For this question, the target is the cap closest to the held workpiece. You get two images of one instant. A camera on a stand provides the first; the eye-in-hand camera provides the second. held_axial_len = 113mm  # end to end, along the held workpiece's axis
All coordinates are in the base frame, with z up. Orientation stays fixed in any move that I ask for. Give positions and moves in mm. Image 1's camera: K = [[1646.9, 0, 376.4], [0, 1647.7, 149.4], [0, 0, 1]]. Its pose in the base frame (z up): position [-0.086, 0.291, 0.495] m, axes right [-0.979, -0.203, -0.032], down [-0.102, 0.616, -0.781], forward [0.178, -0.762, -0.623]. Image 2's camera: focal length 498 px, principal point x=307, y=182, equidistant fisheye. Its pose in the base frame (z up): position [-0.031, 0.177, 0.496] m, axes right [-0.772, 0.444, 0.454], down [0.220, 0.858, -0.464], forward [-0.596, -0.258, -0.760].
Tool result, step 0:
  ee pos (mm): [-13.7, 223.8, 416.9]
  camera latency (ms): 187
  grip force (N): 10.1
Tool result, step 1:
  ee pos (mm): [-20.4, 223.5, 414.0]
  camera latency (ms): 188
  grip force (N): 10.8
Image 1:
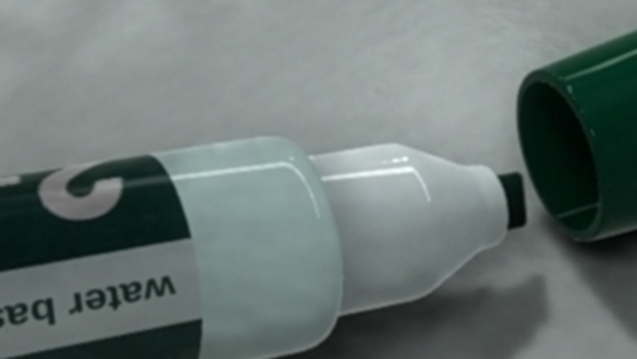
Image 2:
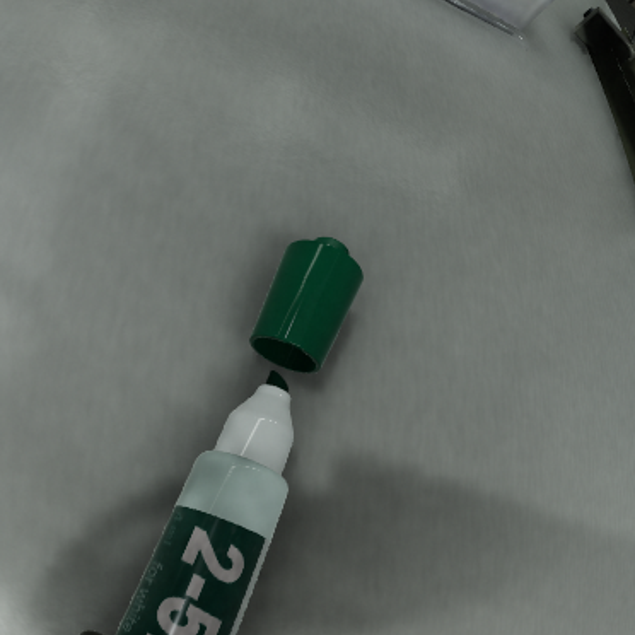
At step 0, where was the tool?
[-13.7, 223.8, 416.9]

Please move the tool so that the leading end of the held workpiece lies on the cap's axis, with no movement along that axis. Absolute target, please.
[-19.8, 222.7, 416.5]
